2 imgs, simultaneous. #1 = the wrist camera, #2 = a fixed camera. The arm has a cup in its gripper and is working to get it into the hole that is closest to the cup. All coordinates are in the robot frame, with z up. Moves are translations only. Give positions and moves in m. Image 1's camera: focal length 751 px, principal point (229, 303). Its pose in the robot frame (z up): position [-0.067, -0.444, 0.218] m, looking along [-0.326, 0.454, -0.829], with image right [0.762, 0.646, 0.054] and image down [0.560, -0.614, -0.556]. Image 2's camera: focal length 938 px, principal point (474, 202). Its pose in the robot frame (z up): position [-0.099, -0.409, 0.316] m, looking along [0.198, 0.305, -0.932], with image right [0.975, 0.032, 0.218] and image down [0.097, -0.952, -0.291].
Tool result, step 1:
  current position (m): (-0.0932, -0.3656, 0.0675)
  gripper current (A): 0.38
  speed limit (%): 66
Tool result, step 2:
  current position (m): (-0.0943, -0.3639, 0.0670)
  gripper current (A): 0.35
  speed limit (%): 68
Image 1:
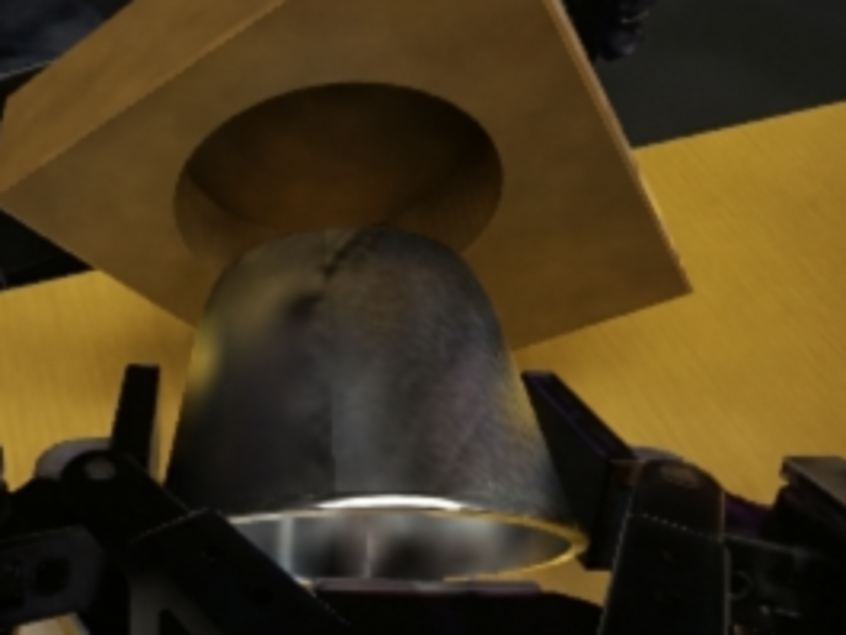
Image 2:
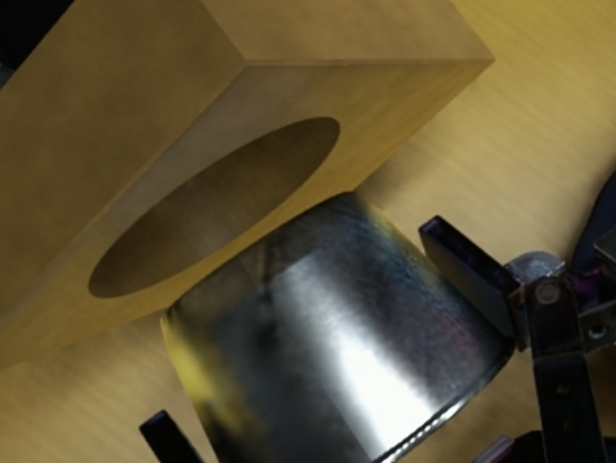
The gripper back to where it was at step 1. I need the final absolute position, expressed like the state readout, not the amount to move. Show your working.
Now at (-0.0943, -0.3639, 0.0670)
Move by (0.0011, -0.0017, 0.0005)
x: -0.0943 + 0.0011 = -0.0932
y: -0.3639 - 0.0017 = -0.3656
z: 0.0670 + 0.0005 = 0.0675
Answer: (-0.0932, -0.3656, 0.0675)

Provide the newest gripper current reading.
0.35 A
